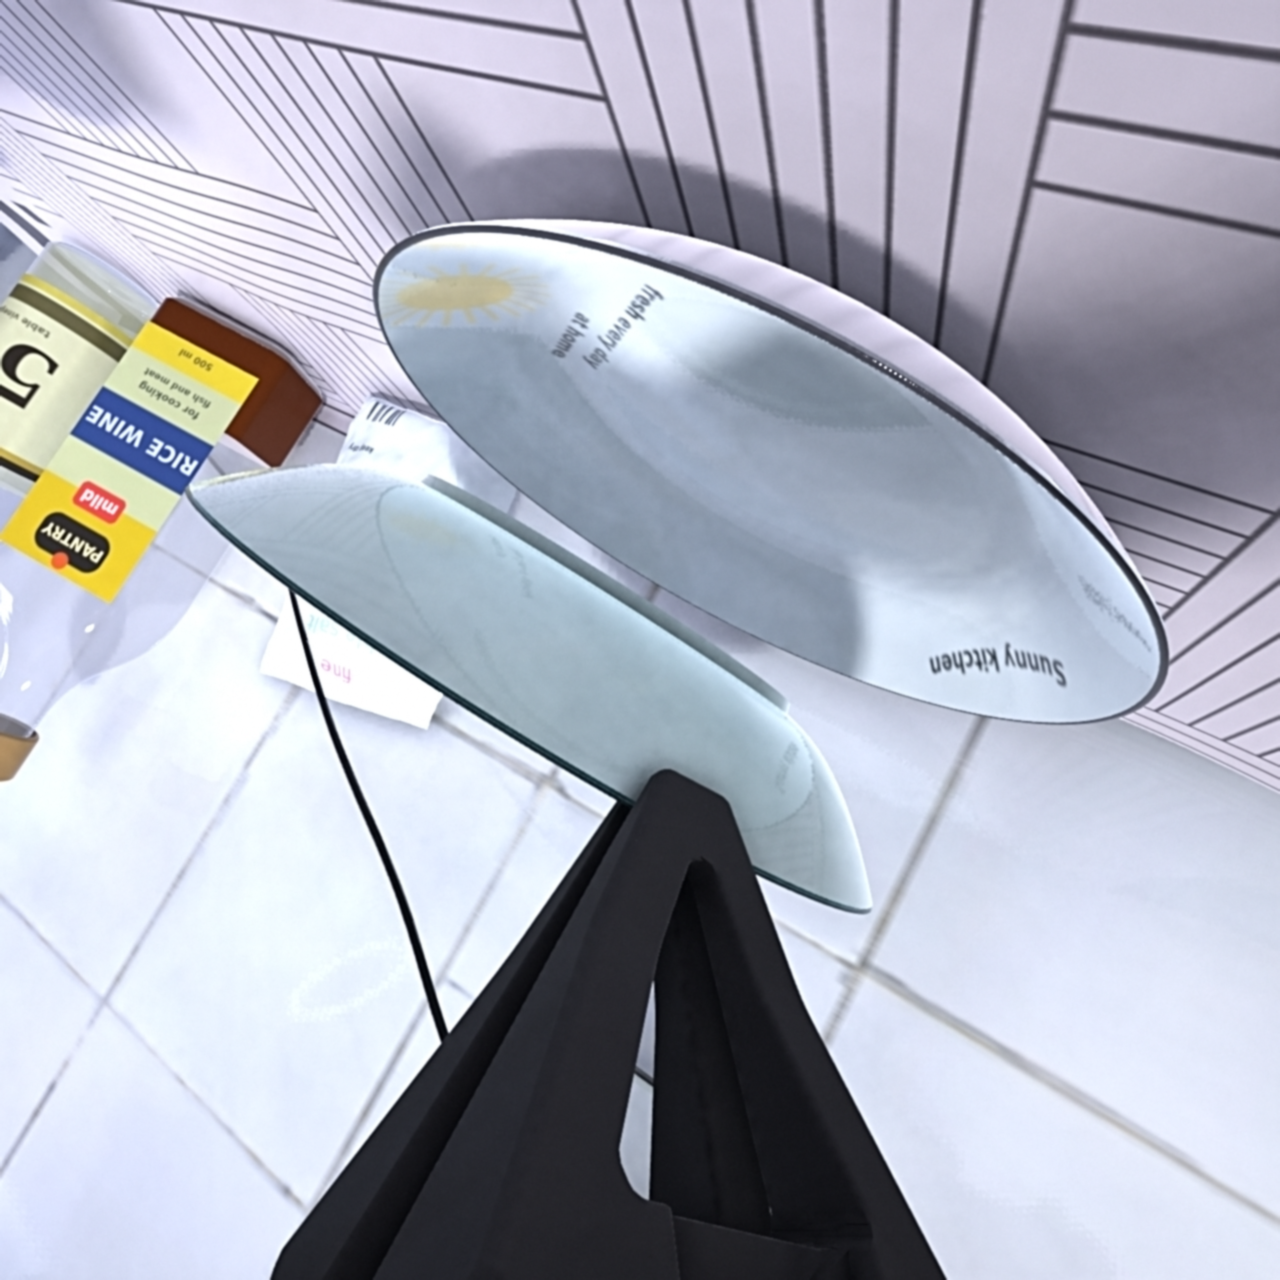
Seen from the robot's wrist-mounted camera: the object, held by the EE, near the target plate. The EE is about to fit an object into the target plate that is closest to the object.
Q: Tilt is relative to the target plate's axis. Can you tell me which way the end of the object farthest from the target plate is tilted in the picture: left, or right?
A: Left

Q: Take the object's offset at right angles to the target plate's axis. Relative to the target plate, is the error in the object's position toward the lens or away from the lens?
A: Away from the lens

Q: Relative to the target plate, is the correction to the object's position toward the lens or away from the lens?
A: Toward the lens

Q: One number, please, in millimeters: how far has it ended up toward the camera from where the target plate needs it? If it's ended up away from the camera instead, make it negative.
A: -22 mm

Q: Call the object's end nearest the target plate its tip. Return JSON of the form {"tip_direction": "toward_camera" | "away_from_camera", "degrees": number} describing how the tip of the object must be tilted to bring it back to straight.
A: {"tip_direction": "away_from_camera", "degrees": 6}

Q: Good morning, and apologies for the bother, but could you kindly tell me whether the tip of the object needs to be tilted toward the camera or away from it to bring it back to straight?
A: Away

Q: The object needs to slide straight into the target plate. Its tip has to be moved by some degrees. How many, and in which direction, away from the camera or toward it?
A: 6 degrees, away from the camera.

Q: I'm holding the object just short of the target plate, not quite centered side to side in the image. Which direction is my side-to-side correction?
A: Rightward.

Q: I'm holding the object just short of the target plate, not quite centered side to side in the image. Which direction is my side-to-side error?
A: Leftward.
